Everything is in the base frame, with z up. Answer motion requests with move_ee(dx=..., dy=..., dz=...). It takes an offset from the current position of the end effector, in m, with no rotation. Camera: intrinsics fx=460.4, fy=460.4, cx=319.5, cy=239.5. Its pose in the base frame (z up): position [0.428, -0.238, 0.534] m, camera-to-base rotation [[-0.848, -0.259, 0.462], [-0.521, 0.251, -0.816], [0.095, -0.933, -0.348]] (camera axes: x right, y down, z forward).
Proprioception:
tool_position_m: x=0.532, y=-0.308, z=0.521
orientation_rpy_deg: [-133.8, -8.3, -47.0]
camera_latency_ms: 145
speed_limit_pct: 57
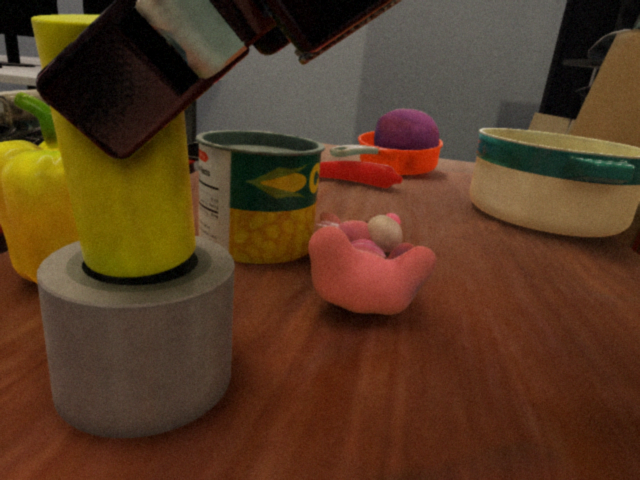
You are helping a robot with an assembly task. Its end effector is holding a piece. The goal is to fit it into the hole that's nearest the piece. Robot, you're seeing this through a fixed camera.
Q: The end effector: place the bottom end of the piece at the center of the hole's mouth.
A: move_ee(dx=0.000, dy=0.000, dz=-0.004)
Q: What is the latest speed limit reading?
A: 57%
